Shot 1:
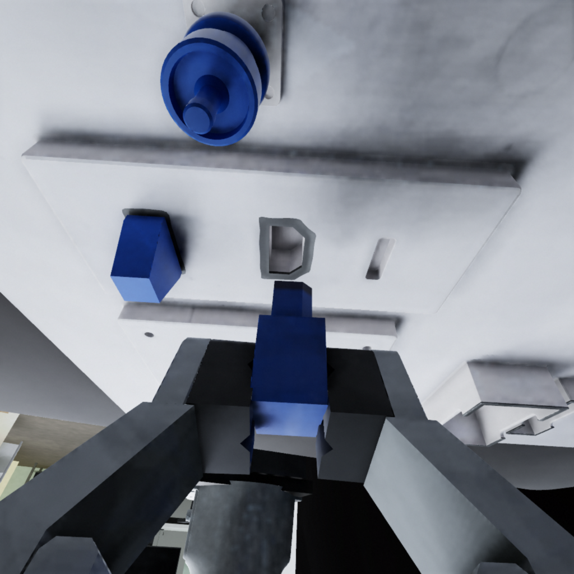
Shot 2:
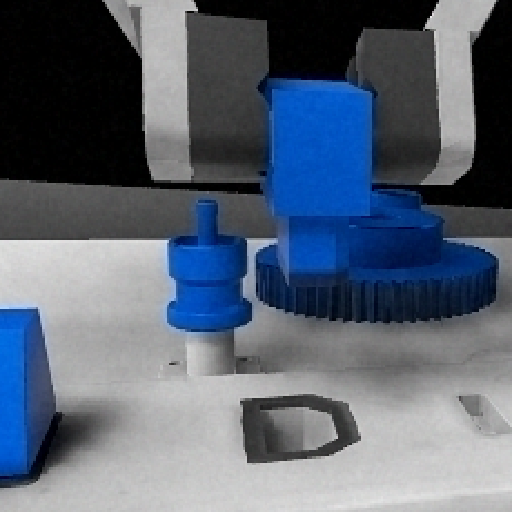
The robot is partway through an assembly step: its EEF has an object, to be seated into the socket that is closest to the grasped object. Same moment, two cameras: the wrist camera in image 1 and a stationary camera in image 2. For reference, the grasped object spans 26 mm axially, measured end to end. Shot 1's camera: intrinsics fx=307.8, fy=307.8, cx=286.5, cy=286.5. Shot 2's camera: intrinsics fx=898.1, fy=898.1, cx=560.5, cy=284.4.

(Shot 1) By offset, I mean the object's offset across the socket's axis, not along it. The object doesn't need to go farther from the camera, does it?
Yes, it does.
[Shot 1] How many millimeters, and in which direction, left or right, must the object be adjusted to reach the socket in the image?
2 mm, left
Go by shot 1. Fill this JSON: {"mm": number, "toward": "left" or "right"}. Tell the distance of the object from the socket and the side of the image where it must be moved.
{"mm": 2, "toward": "left"}
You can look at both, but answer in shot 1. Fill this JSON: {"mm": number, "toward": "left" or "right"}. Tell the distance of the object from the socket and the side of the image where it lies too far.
{"mm": 2, "toward": "right"}
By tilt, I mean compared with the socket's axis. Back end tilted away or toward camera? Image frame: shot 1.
away
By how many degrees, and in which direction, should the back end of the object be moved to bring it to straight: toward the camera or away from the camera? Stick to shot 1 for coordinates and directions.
2°, toward the camera
